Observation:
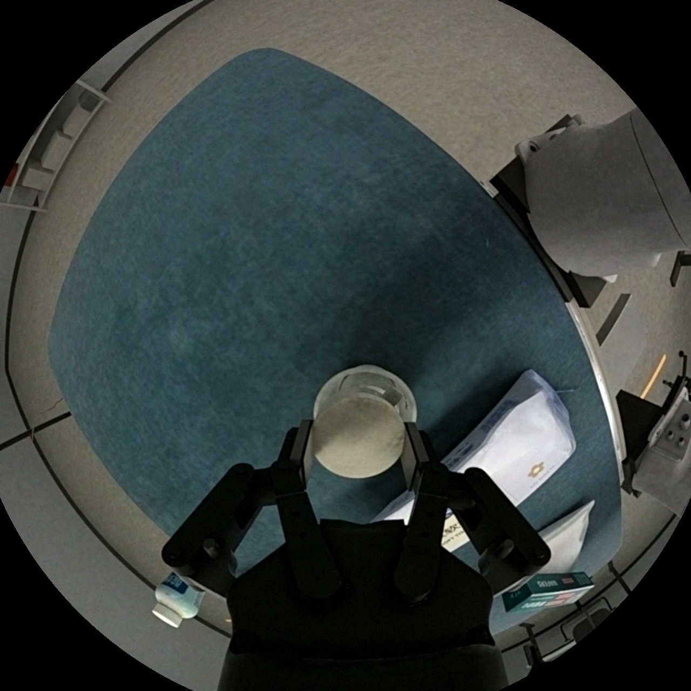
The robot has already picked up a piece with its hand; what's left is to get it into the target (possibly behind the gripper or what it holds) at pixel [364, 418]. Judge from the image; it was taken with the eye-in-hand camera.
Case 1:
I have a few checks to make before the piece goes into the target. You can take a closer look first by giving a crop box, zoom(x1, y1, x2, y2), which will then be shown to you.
zoom(290, 310, 470, 490)
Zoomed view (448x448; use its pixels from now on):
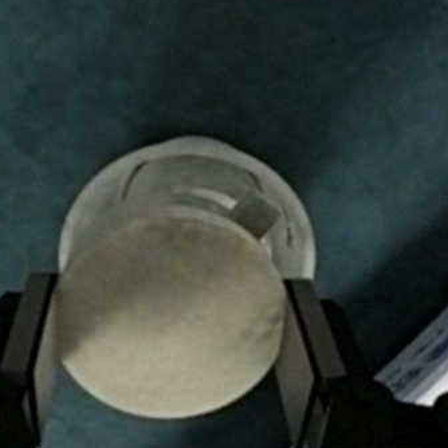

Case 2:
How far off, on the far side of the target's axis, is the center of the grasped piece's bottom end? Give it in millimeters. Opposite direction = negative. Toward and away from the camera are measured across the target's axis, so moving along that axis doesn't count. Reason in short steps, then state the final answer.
Leading end at (167, 289), target at (186, 268)
Gap along the axis ≈ 19.7 mm
Pushed straight in, it lands at (170, 258)
Its miss has a component of 9.5 px closer to the camera
Scale that way ≈ 3.19 px/mm
Offset = 9.5 / 3.19 = 3.0 mm
So: -3.0

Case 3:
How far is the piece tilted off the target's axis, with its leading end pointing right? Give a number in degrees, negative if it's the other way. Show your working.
Leading end at (167, 289)
10 mm back along its center line: (168, 308)
If it were straight, that would be at (165, 308)
The difference has a component of 2.9 px right
At about 4.19 px/mm, that's 2.9 / 4.19 = 0.7 mm
Its tail end leans asin(0.7 / 10) = 4° that way, so its leading end points left
So: -4

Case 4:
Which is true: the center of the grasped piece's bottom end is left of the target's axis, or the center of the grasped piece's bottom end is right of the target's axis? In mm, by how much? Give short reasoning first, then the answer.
Leading end at (167, 289), target at (186, 268)
Gap along the axis ≈ 19.7 mm
Pushed straight in, it lands at (170, 258)
Its miss has a component of 16.7 px left
Scale that way ≈ 3.55 px/mm
Offset = 16.7 / 3.55 = 4.7 mm
So: 4.7 mm left
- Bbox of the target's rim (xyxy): [69, 154, 304, 367]
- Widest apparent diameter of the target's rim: 236 px
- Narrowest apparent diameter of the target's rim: 211 px
